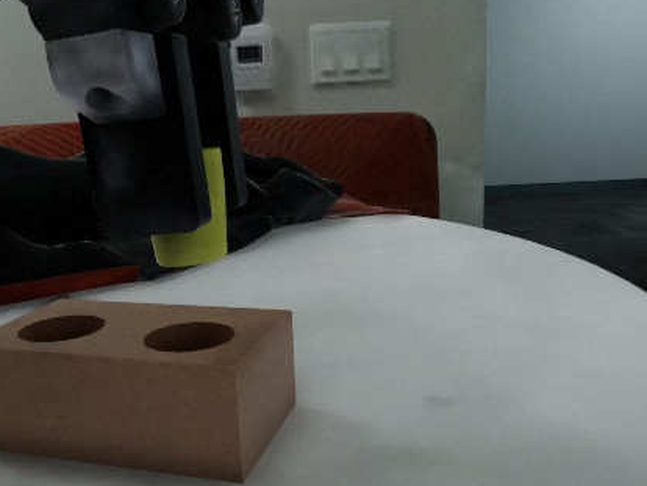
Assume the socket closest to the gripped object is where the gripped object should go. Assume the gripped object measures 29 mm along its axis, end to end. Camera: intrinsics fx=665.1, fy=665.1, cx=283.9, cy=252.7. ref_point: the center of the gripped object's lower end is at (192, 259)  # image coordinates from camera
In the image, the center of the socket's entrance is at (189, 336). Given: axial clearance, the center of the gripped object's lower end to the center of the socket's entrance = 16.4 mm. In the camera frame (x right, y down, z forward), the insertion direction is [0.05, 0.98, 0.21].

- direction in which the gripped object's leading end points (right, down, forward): [0.10, 0.97, 0.21]
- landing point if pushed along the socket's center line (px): (197, 328)
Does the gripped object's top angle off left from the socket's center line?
yes
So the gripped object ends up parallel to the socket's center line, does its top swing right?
yes
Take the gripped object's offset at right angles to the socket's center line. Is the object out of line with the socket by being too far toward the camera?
No
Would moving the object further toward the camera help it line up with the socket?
Yes
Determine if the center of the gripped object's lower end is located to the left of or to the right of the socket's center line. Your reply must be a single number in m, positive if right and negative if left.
0.002
